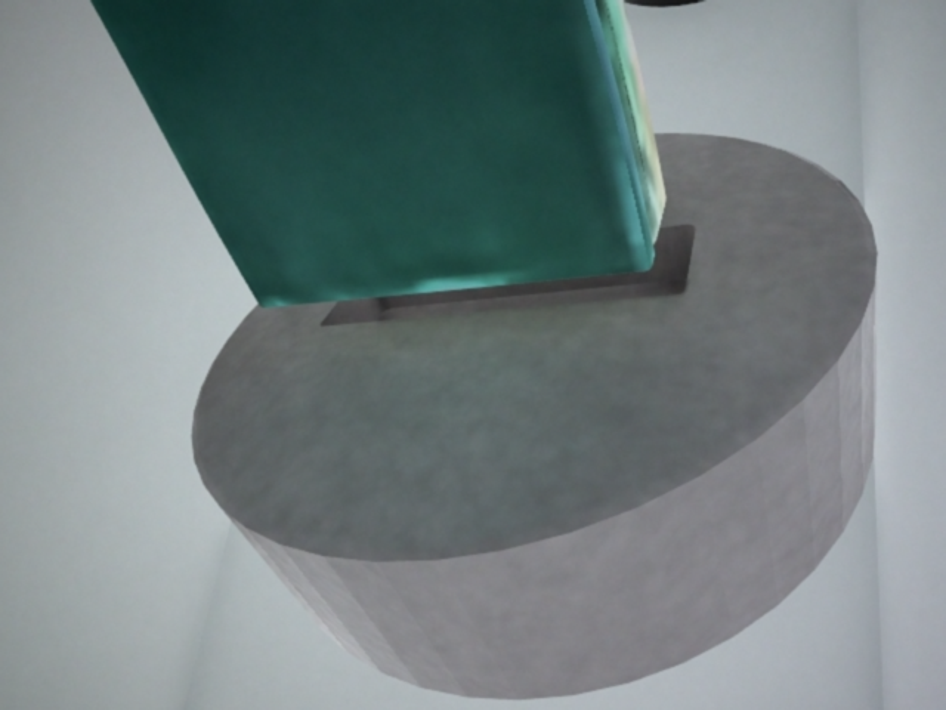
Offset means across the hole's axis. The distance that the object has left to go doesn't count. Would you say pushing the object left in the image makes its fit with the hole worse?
Yes

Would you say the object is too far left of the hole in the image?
Yes

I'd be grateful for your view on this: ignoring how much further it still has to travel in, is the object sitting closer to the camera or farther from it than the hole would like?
closer
